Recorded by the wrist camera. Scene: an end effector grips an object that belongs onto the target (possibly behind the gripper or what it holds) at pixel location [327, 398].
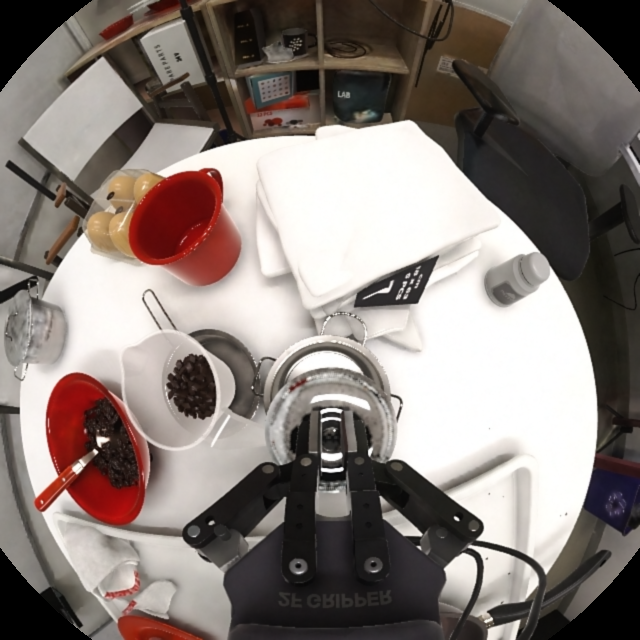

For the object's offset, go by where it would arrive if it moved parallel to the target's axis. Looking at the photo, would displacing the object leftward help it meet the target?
Yes

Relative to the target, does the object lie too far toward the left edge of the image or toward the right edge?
It lies too far toward the right edge.

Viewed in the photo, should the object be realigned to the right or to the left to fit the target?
Left

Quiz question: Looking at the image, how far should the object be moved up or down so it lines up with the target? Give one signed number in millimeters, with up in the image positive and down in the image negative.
+23 mm

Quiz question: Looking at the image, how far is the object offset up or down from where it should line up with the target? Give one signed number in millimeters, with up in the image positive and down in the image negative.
-23 mm
